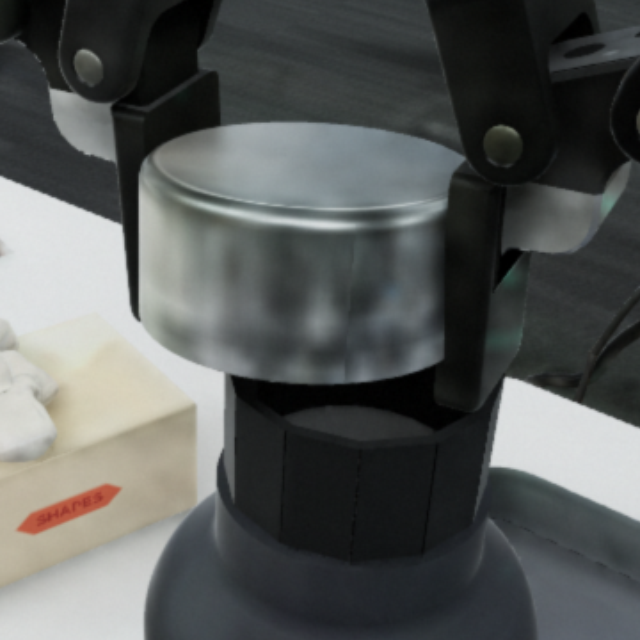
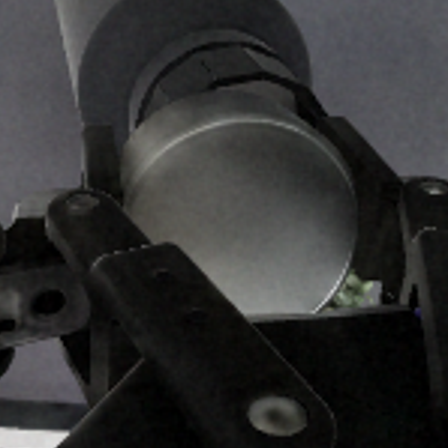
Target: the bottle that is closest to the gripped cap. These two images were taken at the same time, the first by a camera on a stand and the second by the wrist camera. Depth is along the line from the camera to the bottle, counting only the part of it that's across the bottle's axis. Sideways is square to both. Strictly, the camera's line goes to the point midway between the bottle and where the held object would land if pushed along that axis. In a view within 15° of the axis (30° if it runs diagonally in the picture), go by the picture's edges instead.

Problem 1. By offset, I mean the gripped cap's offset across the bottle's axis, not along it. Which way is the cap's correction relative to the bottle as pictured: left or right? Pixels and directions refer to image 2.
Right
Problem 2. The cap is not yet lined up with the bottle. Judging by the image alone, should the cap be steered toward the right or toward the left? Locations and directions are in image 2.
Toward the right
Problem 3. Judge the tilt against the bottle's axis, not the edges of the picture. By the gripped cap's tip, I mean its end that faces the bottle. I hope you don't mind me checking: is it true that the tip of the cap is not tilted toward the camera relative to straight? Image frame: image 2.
Yes
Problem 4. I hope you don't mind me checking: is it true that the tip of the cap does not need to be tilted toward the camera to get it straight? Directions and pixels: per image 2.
No
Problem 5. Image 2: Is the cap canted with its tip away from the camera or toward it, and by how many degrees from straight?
Tip away from the camera, 9°
